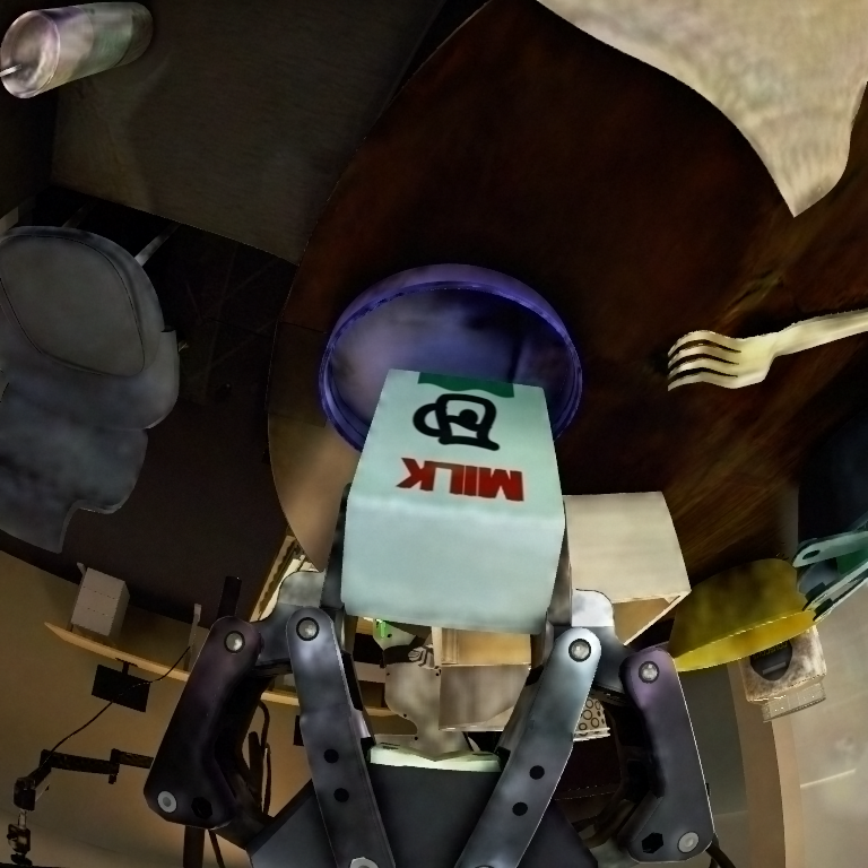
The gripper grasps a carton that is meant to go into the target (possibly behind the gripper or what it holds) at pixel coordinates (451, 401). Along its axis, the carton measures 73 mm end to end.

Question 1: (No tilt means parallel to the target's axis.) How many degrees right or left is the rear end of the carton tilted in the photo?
4° left.

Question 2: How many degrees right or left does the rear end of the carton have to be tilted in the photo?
4° right.

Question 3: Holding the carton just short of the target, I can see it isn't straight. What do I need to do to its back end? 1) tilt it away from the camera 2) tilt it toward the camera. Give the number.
1

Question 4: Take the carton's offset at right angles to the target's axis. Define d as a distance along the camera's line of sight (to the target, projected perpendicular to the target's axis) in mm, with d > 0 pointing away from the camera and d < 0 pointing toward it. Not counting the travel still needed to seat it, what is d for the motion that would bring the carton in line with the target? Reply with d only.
-8.0

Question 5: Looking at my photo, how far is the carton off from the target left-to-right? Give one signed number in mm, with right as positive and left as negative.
+2.4 mm
